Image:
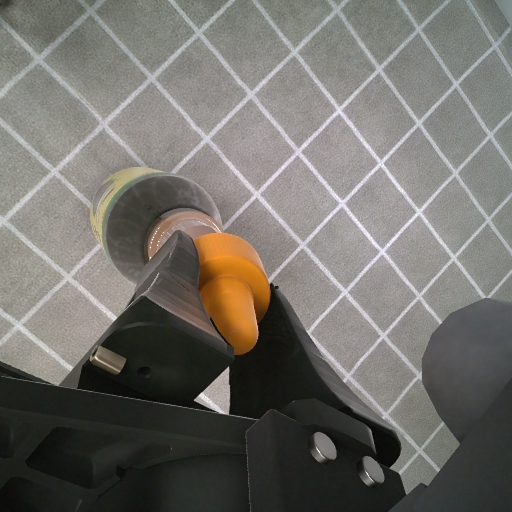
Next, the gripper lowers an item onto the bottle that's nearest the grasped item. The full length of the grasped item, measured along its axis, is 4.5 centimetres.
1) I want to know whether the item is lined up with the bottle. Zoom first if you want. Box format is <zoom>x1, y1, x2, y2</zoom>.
<zoom>90, 170, 280, 360</zoom>
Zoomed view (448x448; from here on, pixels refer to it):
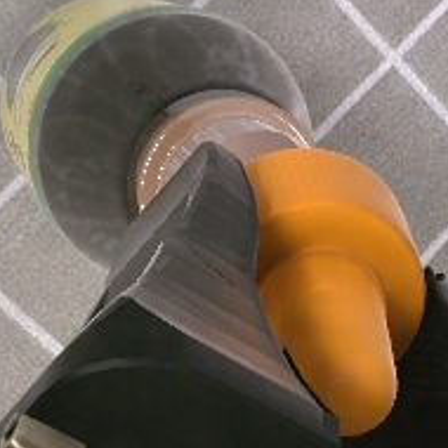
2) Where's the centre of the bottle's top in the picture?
(239, 195)
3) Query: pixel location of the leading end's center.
(297, 249)
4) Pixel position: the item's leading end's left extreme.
(186, 251)
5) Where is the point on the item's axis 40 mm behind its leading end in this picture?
(348, 389)
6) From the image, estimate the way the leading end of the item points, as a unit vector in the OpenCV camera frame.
[-0.21, -0.38, 0.90]
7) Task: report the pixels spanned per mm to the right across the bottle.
6.0
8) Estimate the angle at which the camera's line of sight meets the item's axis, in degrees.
26.0 degrees
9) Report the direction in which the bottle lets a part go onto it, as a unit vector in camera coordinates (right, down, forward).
[-0.33, -0.18, 0.93]
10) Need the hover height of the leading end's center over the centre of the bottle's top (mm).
31.4 mm
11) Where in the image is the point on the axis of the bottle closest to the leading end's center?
(290, 233)
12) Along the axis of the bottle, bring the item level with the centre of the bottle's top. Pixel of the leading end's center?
(245, 209)
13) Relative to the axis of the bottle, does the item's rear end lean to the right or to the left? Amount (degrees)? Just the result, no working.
left, 7.0 degrees
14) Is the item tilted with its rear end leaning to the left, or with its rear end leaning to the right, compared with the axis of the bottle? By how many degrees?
left, 7.0 degrees
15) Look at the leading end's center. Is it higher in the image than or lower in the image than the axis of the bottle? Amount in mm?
lower, 2.4 mm
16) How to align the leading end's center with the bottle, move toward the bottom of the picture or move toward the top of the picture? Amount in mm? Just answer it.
up, 2.4 mm
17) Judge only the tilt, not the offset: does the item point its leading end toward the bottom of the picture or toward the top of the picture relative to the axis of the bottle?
up
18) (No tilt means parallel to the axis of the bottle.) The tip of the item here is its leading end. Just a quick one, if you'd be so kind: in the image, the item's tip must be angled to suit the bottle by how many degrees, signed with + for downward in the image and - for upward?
+12.1°
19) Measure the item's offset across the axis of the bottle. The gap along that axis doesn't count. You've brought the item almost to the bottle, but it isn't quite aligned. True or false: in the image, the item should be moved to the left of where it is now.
True
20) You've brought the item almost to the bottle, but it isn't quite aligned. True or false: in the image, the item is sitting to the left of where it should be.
False
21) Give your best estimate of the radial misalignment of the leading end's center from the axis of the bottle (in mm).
2.6 mm
